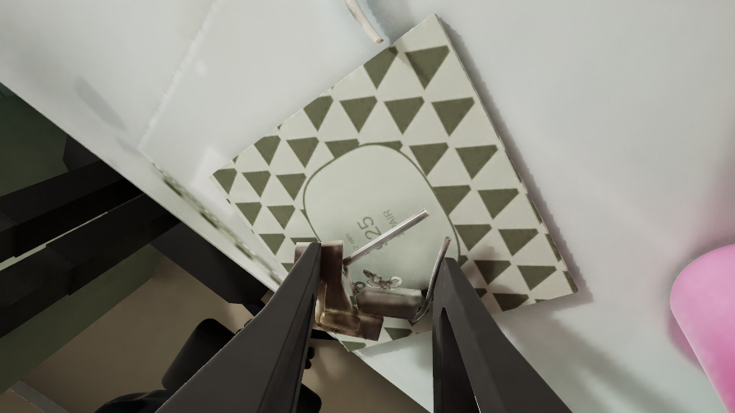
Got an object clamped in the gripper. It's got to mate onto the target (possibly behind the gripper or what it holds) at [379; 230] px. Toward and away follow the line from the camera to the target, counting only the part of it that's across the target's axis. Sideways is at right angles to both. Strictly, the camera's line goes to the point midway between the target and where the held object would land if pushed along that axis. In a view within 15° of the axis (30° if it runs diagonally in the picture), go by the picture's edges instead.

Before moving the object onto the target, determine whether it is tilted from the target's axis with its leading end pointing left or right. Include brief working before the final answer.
Leading end at x=364, y=281
10 mm back along its center line: x=362, y=301
If it were straight, that would be at x=355, y=300
The difference has a component of 7.2 px right
At about 3.21 px/mm, that's 7.2 / 3.21 = 2.2 mm
Its tail end leans asin(2.2 / 10) = 13° that way, so its leading end points left
So: left
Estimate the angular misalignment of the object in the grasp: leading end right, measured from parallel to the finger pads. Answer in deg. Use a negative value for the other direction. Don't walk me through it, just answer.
0
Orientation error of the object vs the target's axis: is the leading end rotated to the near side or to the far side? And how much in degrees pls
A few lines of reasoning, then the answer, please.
Leading end at x=364, y=281
10 mm back along its center line: x=362, y=301
If it were straight, that would be at x=355, y=300
The difference has a component of 2.2 px to the near side
At about 2.36 px/mm, that's 2.2 / 2.36 = 0.9 mm
Its tail end leans asin(0.9 / 10) = 5° that way, so its leading end points to the far side
So: 5° to the far side
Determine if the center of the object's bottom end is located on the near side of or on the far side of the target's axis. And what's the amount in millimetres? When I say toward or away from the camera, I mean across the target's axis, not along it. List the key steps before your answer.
Leading end at x=364, y=281, target at x=379, y=230
Gap along the axis ≈ 12.9 mm
Pushed straight on, it lands at x=373, y=260
Its miss has a component of 29.6 px to the far side
Scale that way ≈ 2.32 px/mm
Offset = 29.6 / 2.32 = 12.8 mm
So: 12.8 mm to the far side
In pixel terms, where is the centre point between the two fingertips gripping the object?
x=380, y=261
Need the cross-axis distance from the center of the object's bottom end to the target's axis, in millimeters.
13.1
